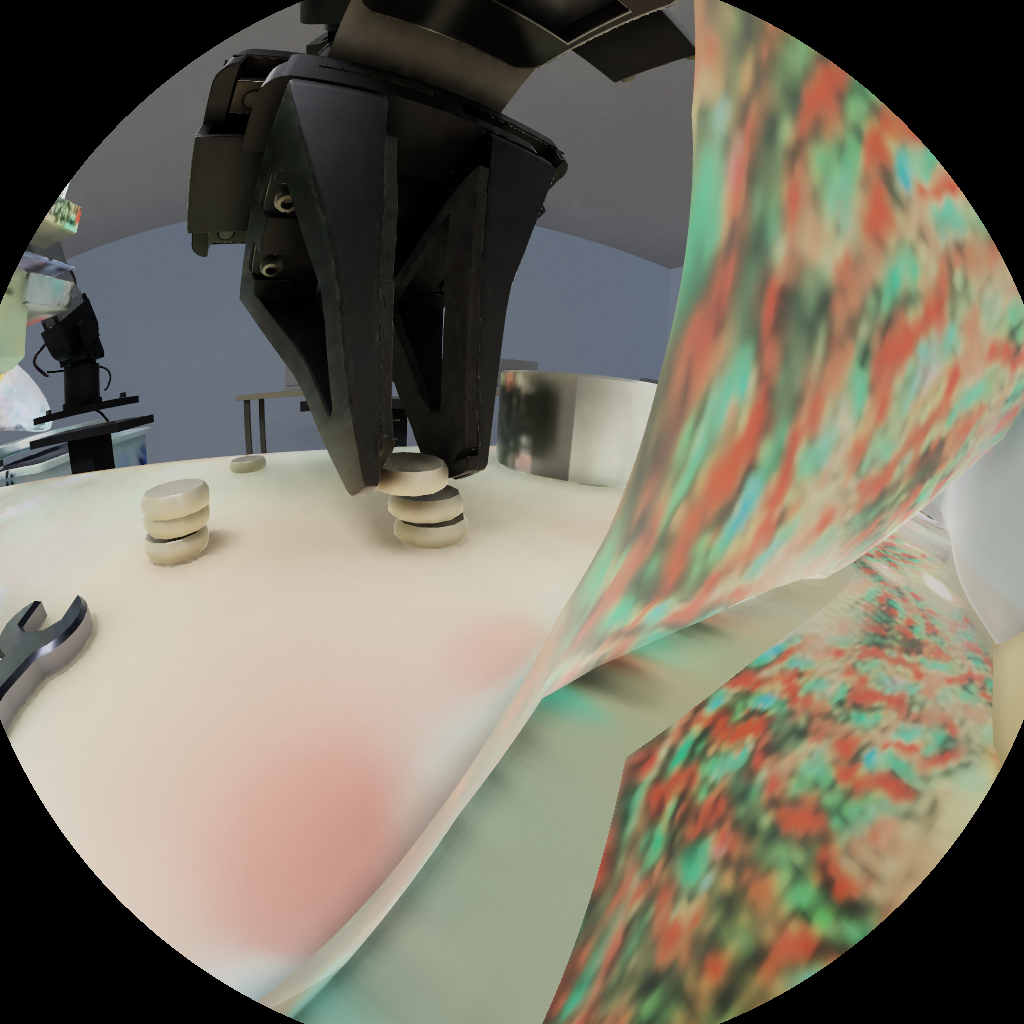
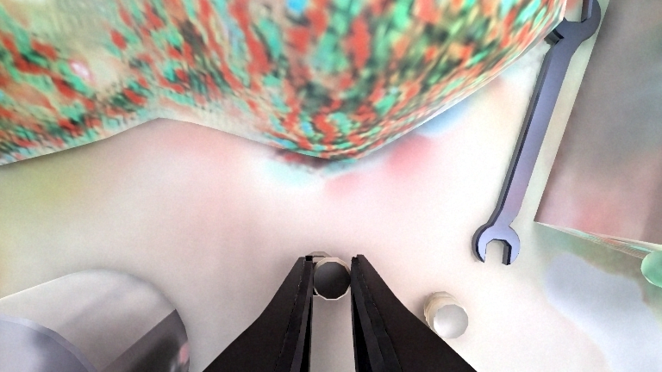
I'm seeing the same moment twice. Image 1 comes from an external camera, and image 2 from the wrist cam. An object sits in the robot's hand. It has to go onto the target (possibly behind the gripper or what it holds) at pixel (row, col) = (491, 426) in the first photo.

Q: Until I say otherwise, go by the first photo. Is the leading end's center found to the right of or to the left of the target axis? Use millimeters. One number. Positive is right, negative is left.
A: -4

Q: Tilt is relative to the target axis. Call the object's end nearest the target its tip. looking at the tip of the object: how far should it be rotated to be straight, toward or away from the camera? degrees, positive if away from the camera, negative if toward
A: -4°

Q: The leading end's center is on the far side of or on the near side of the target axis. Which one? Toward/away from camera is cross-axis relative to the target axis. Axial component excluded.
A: near side

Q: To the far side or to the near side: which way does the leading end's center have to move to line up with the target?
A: far side
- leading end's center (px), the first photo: [408, 483]
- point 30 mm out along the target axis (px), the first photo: [430, 346]
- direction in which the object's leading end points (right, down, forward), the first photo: [-0.12, 0.92, 0.38]
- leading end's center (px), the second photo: [331, 276]
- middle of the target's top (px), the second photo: [319, 278]
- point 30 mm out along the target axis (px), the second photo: [316, 318]
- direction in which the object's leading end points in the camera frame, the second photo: [-0.02, 0.08, 1.00]
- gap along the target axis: 3 mm
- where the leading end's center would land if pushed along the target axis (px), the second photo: [331, 274]
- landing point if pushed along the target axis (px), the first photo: [408, 496]

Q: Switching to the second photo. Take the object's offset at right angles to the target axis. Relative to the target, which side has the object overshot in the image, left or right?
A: Right

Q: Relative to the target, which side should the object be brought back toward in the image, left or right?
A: Left
